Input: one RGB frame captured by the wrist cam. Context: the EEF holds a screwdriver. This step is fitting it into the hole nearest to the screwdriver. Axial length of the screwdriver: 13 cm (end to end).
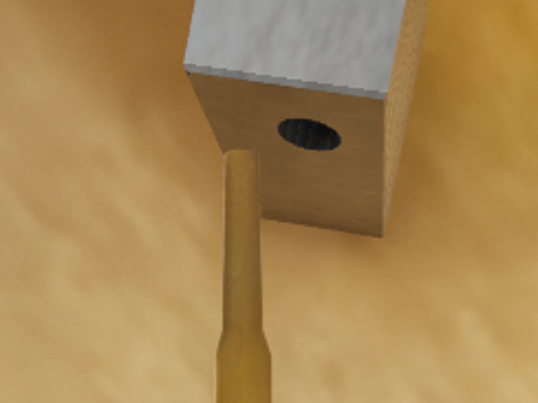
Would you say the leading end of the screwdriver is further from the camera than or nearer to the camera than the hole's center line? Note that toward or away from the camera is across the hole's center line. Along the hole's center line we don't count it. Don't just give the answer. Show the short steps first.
Leading end at (241, 154), hole at (309, 135)
Gap along the axis ≈ 5.5 mm
Pushed straight in, it lands at (252, 98)
Its miss has a component of 22.3 px nearer to the camera
Scale that way ≈ 4.19 px/mm
Offset = 22.3 / 4.19 = 5.3 mm
=> Nearer
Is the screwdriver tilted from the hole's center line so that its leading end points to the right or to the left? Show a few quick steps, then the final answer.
Leading end at (241, 154)
20 mm back along its center line: (243, 360)
If it were straight, that would be at (203, 354)
The difference has a component of 39.9 px to the right
At about 9.83 px/mm, that's 39.9 / 9.83 = 4.1 mm
Its tail end leans asin(4.1 / 20) = 12° that way, so its leading end points to the left
=> Left
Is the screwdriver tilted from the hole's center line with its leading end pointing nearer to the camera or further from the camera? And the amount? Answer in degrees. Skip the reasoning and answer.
5° nearer
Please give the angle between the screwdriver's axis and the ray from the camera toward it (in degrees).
75
